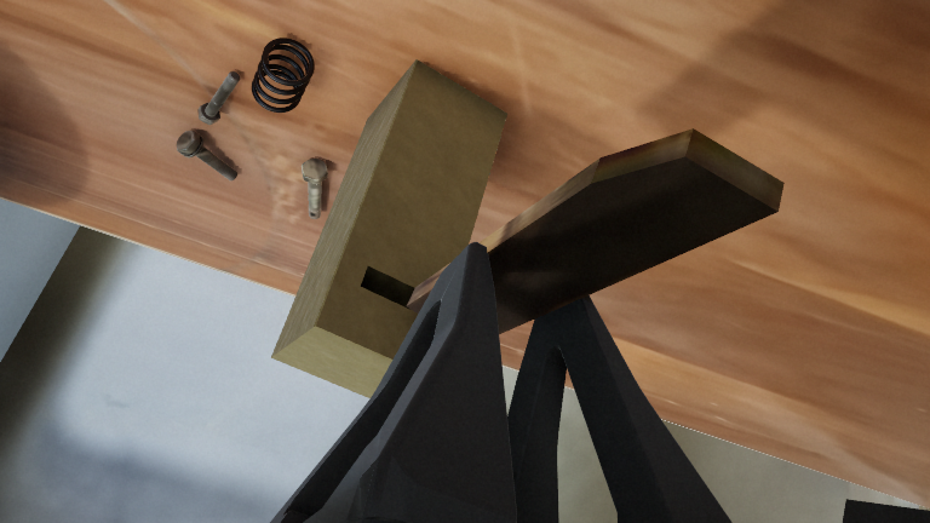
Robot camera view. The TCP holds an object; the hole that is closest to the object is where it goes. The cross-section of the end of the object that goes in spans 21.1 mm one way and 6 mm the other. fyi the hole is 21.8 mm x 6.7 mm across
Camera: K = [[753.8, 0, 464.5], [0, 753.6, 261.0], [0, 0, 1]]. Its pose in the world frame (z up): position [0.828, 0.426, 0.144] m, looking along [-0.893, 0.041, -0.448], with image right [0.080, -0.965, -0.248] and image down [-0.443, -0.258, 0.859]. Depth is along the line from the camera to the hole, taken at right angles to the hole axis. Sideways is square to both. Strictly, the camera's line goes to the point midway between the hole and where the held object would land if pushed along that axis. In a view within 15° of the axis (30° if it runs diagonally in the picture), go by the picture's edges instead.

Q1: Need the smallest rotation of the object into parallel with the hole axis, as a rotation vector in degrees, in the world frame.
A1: [0, 0, -1]
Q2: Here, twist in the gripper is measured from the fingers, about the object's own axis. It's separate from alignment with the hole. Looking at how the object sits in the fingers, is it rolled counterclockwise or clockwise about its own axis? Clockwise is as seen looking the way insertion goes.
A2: Clockwise
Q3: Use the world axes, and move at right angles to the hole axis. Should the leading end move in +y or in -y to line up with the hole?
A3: +y
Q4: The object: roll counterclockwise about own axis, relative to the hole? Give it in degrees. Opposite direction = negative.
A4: -7.2
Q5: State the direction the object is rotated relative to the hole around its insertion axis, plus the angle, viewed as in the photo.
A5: clockwise, 7.2°
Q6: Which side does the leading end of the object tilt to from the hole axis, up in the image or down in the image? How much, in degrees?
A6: Down, 0.8°
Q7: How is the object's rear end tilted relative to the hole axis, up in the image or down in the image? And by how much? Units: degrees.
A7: Up, 0.8°
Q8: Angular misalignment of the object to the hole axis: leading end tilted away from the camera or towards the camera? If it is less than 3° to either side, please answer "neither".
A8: neither
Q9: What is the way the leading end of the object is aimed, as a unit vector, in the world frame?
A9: [-0.91, 0.41, 0.01]
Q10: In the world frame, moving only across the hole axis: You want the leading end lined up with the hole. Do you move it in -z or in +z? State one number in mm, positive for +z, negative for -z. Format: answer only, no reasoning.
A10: -9.2
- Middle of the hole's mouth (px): [398, 292]
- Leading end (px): [442, 317]
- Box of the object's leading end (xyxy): [405, 287, 478, 347]
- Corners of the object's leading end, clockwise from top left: [414, 287], [478, 328], [470, 347], [405, 307]
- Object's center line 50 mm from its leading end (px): [550, 258]
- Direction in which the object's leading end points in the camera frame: [-0.47, 0.31, 0.83]
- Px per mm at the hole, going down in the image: 3.5
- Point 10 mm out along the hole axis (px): [413, 282]
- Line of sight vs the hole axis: 28.6°
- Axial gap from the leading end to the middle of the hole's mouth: 17.7 mm
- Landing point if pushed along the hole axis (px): [414, 332]
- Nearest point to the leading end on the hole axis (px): [425, 274]
